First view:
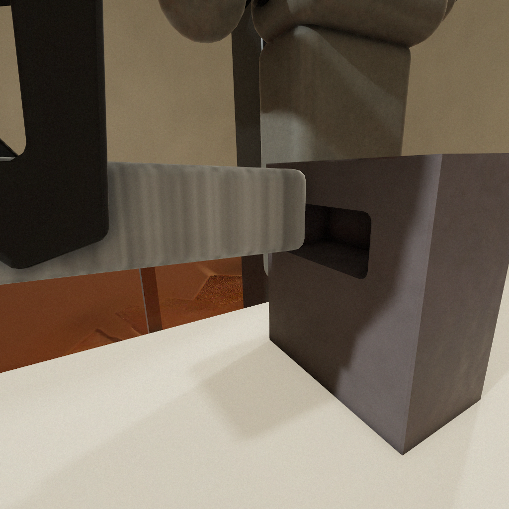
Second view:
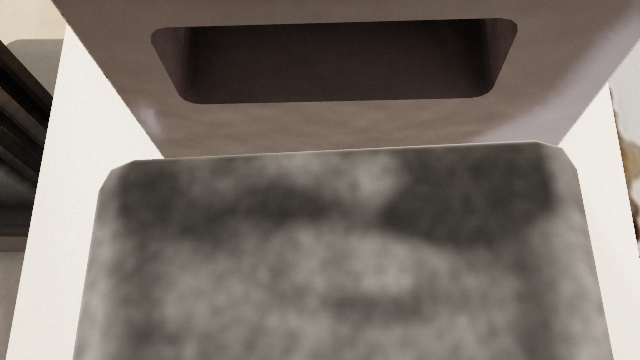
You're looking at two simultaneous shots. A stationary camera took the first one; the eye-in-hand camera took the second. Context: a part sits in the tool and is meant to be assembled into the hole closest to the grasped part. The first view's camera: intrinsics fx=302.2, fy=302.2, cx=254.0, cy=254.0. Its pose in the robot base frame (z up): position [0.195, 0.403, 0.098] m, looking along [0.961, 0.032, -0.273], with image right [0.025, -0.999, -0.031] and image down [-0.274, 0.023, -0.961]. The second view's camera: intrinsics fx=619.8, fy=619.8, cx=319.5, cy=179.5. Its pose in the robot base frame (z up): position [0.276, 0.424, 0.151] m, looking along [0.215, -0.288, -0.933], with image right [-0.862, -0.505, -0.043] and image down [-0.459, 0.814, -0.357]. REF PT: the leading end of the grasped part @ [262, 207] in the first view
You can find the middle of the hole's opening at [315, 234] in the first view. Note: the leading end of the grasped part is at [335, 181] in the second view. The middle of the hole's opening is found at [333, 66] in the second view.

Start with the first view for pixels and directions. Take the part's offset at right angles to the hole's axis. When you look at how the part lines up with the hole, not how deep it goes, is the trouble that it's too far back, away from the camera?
No

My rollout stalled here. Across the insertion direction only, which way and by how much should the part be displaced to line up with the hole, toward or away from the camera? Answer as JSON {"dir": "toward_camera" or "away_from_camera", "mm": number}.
{"dir": "away_from_camera", "mm": 2.7}

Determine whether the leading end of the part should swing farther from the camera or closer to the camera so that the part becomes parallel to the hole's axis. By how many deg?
Closer, 1°

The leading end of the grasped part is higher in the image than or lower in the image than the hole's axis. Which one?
Higher

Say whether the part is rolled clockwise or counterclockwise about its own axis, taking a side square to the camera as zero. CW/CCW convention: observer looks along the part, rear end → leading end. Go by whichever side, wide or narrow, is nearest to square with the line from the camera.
Clockwise

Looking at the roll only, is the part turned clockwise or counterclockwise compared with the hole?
Counterclockwise
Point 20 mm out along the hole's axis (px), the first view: [267, 242]
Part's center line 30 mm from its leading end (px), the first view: [164, 210]
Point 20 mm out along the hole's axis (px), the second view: [334, 200]
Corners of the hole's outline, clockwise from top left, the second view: [143, 28], [524, 17], [488, 97], [184, 104]
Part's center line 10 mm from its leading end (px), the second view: [337, 269]
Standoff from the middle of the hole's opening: 21.8 mm
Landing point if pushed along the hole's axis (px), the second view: [333, 17]
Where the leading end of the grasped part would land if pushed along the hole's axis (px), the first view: [316, 201]

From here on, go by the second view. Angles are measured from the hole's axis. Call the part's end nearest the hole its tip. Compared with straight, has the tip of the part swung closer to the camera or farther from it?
farther

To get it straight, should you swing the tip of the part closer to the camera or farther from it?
closer

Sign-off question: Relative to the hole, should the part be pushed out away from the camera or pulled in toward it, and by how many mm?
Out away from the camera, 11.5 mm
